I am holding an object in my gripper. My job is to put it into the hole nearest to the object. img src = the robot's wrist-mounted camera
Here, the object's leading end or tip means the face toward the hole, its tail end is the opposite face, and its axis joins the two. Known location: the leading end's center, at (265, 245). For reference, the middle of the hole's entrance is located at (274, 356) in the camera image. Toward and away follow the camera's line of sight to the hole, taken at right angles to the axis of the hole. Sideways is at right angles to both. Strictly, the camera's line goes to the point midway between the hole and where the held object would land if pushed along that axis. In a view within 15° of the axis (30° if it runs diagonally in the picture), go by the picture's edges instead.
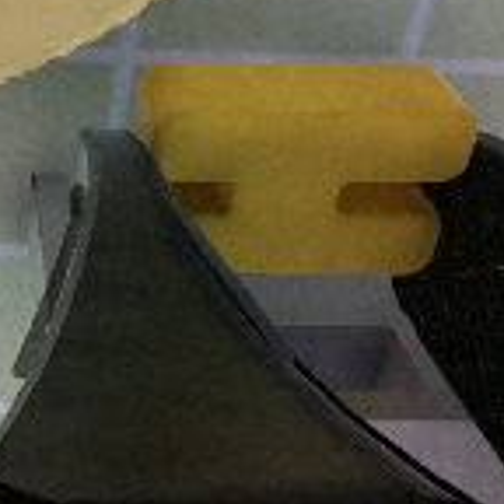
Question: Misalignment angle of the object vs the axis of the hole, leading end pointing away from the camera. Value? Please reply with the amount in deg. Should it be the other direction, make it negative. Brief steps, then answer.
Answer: If it were straight, the object would be seen about 56° from end-on
It's seen about 51° from end-on
Its tail end leans 56 - 51 = 5° toward the camera, so its leading end points away from the camera
Answer: 5

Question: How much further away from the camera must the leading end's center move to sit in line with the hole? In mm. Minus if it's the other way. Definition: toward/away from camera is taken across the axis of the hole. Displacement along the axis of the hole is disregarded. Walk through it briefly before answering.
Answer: Leading end at (265, 245), hole at (274, 356)
Gap along the axis ≈ 18.6 mm
Pushed straight in, it lands at (243, 361)
Its miss has a component of 13.2 px toward the camera
Scale that way ≈ 5.08 px/mm
Offset = 13.2 / 5.08 = 2.6 mm
Answer: 2.6

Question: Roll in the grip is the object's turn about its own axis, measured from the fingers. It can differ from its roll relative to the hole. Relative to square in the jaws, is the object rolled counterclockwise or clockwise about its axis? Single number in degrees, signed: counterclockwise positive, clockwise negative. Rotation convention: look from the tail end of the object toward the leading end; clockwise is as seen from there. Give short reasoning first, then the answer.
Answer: Across its leading end, its midline runs from (126, 244) to (404, 246)
Square in the fingers, that would run from (127, 249) to (401, 241)
So it's rolled about 3° clockwise
Answer: -3

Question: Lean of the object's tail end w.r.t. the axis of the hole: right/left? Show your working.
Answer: Leading end at (265, 245)
20 mm back along its center line: (300, 105)
If it were straight, that would be at (292, 97)
The difference has a component of 9.1 px right
At about 9.8 px/mm, that's 9.1 / 9.8 = 0.9 mm
Its tail end leans asin(0.9 / 20) = 3° that way, so its leading end points left
Answer: right

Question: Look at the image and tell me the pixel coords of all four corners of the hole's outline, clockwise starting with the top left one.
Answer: (132, 325), (390, 325), (430, 390), (147, 389)

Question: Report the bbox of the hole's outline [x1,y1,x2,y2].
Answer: [132, 325, 430, 390]
